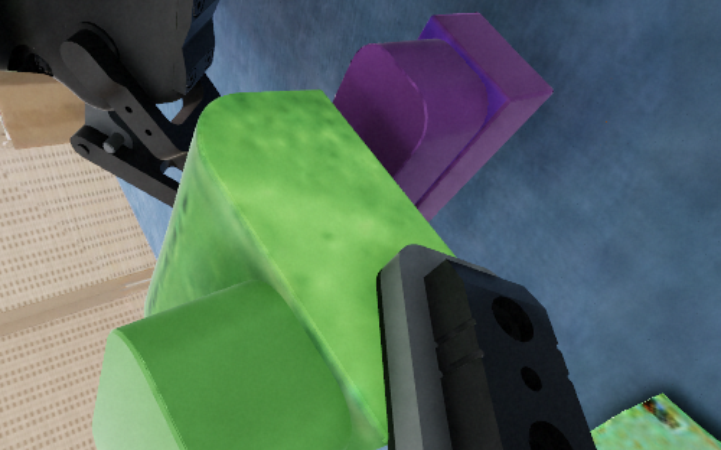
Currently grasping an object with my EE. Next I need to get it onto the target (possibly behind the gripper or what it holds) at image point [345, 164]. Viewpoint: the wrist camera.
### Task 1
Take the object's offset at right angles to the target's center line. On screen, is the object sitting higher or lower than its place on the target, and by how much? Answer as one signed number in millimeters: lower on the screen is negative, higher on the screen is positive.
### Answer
-28.0 mm

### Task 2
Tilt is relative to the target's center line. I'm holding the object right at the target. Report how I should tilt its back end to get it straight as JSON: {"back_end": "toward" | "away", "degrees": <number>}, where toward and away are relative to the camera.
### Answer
{"back_end": "away", "degrees": 9}

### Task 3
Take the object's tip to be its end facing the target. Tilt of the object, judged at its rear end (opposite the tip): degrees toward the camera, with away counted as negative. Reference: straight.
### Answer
9°

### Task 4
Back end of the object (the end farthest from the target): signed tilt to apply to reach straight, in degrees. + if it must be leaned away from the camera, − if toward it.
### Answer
9°

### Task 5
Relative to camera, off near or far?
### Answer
Near

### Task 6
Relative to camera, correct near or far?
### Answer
Far
